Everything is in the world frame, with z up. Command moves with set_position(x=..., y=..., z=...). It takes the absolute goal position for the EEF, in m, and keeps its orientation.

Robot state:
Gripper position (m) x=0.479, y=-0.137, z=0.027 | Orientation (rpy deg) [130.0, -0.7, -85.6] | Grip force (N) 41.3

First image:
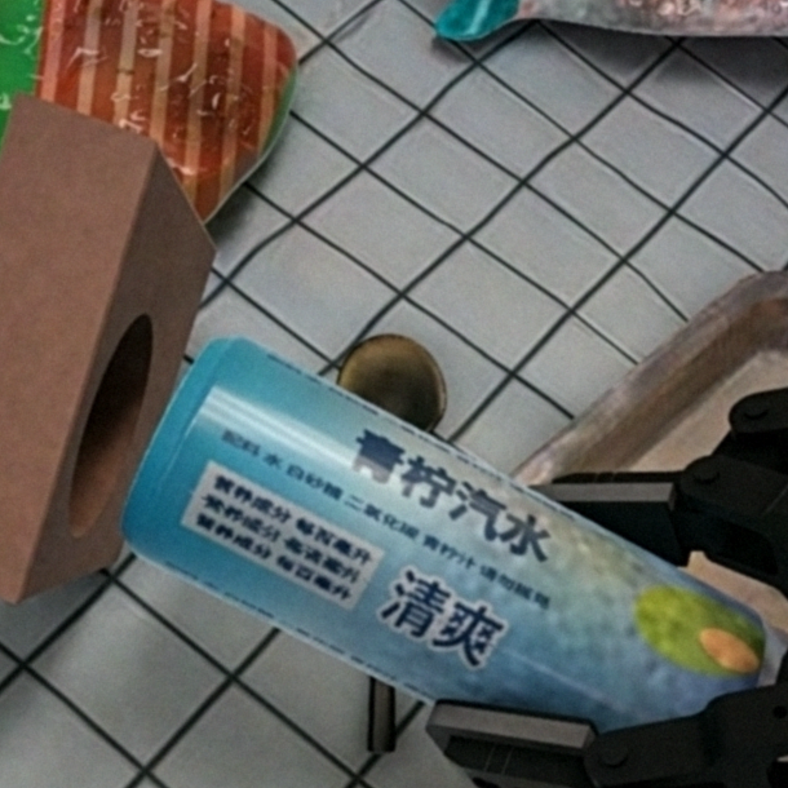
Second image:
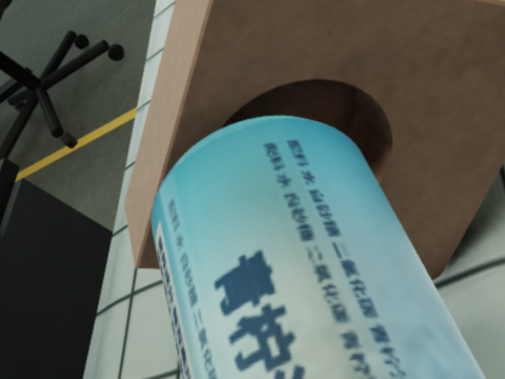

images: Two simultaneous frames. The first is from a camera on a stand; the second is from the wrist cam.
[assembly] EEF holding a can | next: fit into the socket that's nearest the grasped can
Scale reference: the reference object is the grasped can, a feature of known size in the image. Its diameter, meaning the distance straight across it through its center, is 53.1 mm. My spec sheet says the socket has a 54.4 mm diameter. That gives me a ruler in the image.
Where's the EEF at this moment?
x=0.479, y=-0.137, z=0.027
